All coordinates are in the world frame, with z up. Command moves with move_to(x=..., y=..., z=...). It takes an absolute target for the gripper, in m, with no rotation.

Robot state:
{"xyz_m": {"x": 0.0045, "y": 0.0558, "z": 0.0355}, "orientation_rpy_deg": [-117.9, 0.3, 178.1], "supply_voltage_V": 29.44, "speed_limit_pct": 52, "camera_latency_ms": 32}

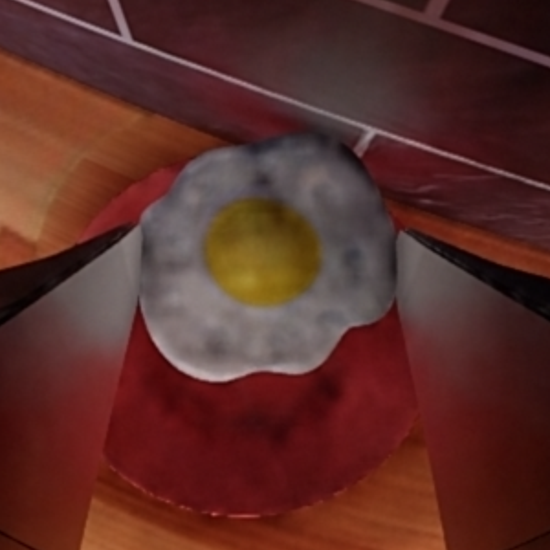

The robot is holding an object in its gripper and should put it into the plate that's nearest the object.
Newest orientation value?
[-117.9, 0.3, 178.1]
